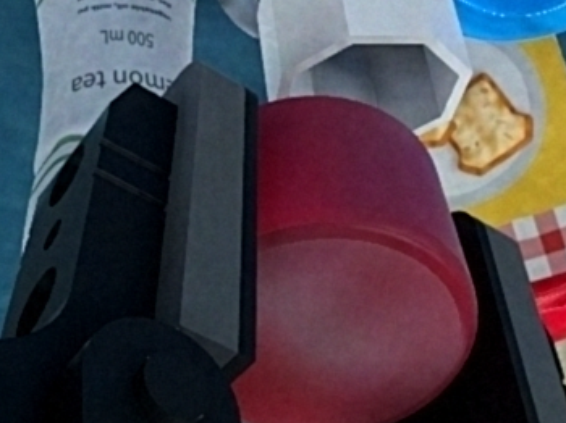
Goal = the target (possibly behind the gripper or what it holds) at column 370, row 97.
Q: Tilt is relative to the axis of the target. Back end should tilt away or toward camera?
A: away
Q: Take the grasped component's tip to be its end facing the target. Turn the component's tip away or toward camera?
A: toward
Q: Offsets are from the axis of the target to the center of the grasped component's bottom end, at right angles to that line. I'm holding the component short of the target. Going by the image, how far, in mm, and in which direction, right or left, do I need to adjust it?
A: 9 mm, right
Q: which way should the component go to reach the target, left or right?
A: right
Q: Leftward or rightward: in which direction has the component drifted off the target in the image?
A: Leftward
